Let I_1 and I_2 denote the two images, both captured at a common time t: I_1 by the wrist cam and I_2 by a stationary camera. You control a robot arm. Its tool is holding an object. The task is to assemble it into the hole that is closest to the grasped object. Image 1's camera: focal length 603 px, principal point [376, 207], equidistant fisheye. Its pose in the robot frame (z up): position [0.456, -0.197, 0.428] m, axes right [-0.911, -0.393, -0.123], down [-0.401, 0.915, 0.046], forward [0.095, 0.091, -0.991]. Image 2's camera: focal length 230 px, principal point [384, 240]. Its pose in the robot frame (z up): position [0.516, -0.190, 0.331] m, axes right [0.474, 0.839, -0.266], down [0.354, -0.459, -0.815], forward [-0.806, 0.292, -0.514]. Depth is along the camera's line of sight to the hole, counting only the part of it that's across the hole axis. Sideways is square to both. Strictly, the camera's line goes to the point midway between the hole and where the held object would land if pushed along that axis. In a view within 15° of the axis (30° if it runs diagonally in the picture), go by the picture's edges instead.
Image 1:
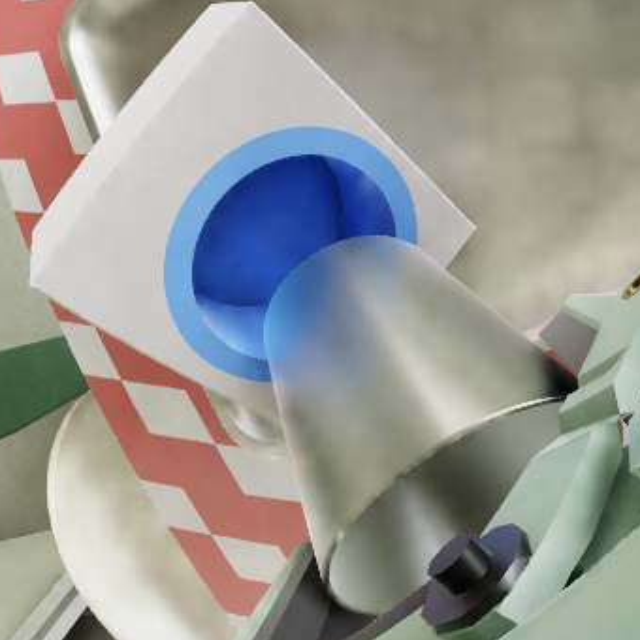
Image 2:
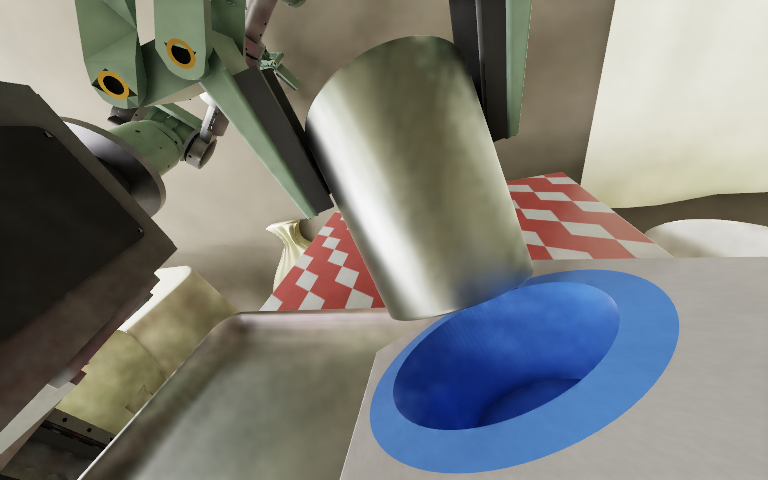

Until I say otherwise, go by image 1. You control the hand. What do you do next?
Tilt the object's rear end 10° toward the top of the picture, pivoting on its leading end. Move the object 19 mm to the near side. Then push it straight in.
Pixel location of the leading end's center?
[356, 319]
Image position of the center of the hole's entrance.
[300, 263]
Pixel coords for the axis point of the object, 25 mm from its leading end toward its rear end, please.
[390, 374]
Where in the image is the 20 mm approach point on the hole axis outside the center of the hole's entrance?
[331, 293]
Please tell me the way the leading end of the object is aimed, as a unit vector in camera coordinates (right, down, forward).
[-0.37, -0.41, 0.83]
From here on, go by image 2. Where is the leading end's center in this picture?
[456, 290]
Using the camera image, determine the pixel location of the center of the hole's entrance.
[483, 336]
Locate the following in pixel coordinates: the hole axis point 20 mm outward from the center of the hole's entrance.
[447, 277]
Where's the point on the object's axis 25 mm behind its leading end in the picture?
[431, 230]
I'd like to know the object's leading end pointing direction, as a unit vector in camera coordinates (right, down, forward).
[0.36, 0.93, -0.10]
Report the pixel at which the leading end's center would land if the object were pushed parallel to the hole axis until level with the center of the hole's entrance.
[472, 317]
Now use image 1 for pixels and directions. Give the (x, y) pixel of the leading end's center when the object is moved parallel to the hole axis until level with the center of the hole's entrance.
[338, 302]
